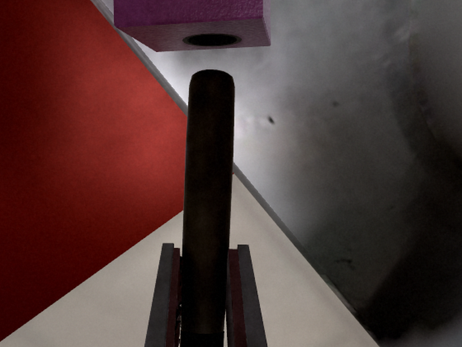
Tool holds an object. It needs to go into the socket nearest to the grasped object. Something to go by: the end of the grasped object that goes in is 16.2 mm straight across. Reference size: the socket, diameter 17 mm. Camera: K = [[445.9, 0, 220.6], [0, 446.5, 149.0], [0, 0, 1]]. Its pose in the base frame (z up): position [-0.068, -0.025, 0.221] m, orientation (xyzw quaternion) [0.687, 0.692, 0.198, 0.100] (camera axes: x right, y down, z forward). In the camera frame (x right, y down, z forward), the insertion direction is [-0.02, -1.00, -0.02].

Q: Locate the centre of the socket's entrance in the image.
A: [212, 40]
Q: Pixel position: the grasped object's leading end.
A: [212, 75]
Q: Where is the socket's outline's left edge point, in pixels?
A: [186, 40]
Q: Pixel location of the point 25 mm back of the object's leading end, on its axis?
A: [209, 145]
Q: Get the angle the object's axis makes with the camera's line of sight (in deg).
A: 71
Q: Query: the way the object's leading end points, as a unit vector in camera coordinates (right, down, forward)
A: [0.03, -0.98, 0.17]
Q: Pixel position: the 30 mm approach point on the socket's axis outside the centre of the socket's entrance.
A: [213, 128]
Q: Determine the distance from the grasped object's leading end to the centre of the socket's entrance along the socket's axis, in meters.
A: 0.0114
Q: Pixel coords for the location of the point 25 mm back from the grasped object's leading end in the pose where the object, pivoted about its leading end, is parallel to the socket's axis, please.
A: [213, 146]
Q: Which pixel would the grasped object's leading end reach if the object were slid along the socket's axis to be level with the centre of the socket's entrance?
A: [211, 42]
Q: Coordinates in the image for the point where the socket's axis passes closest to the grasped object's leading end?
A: [212, 73]
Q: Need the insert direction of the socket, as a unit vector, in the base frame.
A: [-0.92, 0.00, -0.39]
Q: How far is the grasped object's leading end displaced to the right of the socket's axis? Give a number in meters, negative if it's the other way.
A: -0.0001
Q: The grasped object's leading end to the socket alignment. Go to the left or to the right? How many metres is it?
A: 0.0001 m right
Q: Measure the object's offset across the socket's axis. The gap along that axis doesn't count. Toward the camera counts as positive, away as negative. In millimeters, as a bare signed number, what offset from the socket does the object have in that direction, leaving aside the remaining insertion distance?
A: -3.3
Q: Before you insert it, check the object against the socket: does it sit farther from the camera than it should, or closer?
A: Farther
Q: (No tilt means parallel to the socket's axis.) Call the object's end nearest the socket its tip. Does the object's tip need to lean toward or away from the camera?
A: It needs to lean toward the camera.
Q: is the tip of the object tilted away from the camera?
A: yes
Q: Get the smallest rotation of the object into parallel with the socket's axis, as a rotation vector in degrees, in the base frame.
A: [-2, 11, 4]
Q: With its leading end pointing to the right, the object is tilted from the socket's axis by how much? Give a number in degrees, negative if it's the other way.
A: 3
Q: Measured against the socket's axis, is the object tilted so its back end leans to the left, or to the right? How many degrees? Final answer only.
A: 3° left
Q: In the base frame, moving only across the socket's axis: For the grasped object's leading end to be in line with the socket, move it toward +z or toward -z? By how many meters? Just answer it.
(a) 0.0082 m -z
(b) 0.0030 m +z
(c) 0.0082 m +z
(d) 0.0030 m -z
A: b
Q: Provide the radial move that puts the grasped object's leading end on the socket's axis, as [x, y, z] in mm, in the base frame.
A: [-1.3, -0.3, 3.0]
